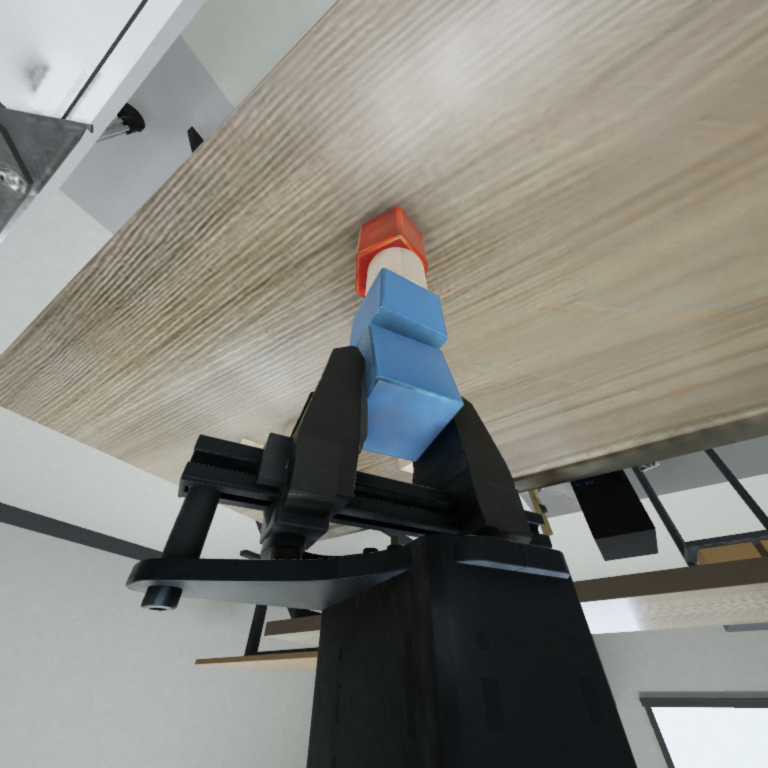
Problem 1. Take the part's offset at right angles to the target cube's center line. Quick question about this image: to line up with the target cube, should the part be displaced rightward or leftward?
It should be displaced rightward.
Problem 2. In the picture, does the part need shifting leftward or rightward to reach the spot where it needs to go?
It needs shifting rightward.
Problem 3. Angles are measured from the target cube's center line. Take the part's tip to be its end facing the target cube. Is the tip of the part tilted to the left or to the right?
The tip is tilted to the left.
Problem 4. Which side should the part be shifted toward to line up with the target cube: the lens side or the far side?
the lens side
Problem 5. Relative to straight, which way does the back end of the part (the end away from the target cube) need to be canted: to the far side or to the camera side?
Far side
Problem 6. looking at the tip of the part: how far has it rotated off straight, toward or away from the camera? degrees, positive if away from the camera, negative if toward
+5°
